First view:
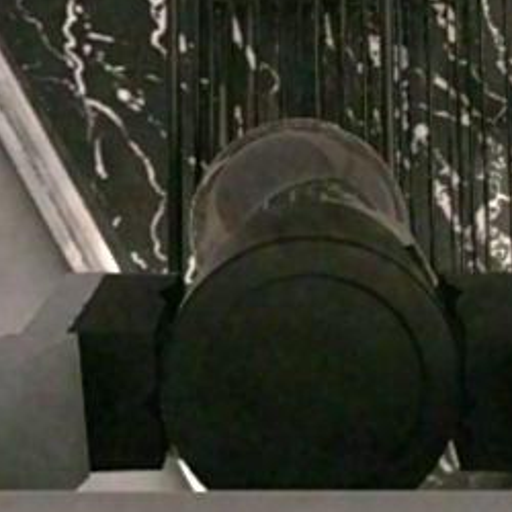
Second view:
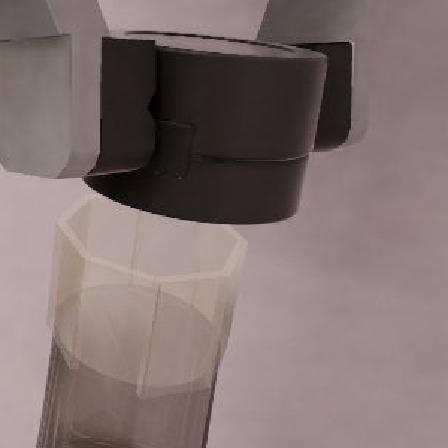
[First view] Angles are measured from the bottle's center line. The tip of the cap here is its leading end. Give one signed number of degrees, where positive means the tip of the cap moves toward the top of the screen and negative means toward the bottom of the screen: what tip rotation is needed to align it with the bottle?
-6

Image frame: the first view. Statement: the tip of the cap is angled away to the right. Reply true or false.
true

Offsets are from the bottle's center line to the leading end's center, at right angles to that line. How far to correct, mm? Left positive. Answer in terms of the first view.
-6.2 mm

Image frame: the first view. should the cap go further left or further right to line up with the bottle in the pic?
further right

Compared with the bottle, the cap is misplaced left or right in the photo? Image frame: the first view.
Left
